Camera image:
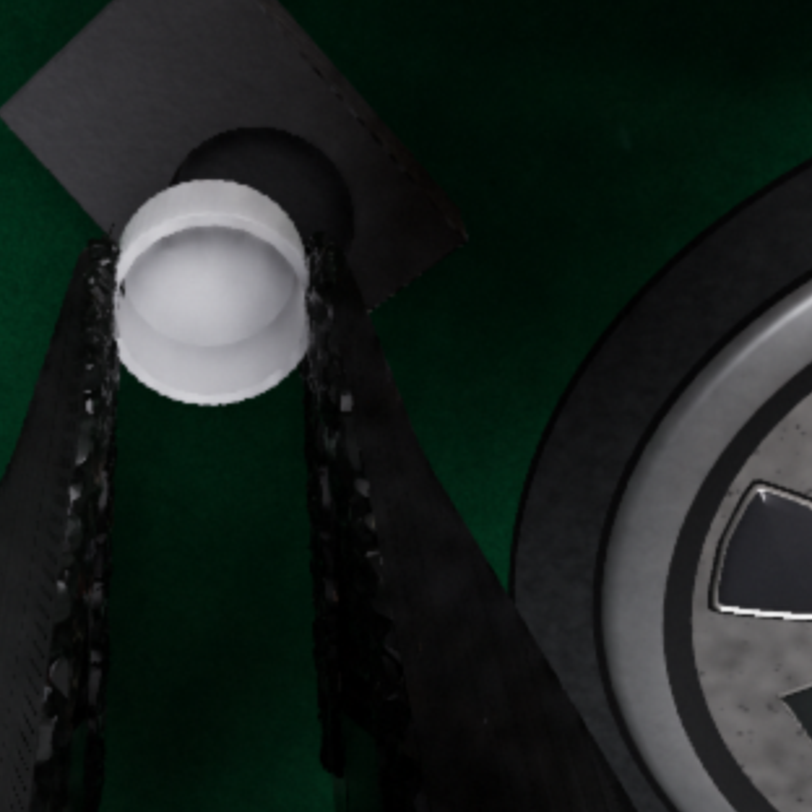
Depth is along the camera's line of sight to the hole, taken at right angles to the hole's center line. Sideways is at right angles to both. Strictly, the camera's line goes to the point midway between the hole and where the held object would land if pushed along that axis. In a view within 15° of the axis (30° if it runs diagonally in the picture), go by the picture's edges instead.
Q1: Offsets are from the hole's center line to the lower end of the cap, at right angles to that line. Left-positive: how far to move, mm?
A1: -4.4 mm

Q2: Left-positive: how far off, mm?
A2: 4.4 mm

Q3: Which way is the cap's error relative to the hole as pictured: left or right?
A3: Left

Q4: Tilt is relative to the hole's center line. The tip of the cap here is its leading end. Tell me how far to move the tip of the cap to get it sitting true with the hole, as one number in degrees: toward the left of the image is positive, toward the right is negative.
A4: -11°

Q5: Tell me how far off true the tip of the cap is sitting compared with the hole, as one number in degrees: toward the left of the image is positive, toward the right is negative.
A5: 11°
